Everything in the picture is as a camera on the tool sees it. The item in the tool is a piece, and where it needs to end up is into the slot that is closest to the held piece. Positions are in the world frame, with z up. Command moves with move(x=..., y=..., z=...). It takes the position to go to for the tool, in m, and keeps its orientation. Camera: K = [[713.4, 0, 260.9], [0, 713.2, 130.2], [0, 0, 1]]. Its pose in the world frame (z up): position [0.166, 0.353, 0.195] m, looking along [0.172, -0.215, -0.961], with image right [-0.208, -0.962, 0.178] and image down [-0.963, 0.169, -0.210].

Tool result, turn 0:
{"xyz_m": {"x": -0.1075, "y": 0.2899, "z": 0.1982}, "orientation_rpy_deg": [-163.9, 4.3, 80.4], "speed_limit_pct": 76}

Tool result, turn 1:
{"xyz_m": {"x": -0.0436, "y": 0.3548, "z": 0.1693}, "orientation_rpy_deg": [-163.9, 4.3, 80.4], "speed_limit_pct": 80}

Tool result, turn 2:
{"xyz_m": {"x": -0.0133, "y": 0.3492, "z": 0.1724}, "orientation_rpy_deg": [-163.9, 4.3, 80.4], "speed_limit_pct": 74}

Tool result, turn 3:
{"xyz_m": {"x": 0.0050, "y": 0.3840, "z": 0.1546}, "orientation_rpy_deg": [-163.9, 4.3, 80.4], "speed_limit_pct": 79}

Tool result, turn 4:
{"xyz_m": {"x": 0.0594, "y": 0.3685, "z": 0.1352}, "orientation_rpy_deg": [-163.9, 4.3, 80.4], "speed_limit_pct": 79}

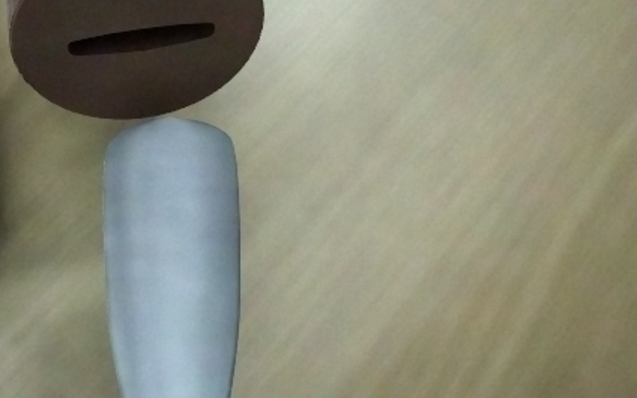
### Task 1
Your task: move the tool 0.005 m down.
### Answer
move(x=0.0594, y=0.3685, z=0.1302)
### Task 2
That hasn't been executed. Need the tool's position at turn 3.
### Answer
{"x": 0.0050, "y": 0.3840, "z": 0.1546}
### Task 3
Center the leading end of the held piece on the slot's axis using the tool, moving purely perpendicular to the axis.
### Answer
move(x=0.0639, y=0.3711, z=0.1445)
